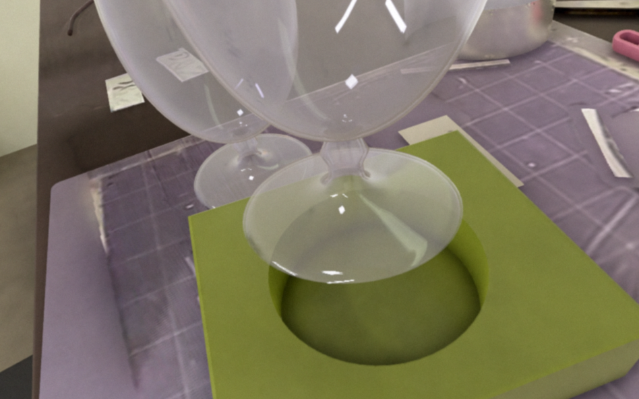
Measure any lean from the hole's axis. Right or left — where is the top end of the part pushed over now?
It is pushed over to the right.
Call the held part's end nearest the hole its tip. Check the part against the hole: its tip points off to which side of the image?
Left
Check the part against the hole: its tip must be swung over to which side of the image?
Right
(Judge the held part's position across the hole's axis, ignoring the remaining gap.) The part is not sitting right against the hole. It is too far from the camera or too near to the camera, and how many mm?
Too far from the camera, by 6 mm.
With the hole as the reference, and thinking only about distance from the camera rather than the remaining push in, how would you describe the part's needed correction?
Closer to the camera
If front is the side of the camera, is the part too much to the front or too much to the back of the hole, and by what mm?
Too much to the back, 6 mm.
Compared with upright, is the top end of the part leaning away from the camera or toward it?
away
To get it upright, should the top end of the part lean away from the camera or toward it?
toward
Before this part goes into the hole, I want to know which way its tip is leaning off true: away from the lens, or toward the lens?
Toward the lens
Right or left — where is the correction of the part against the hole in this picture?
Right
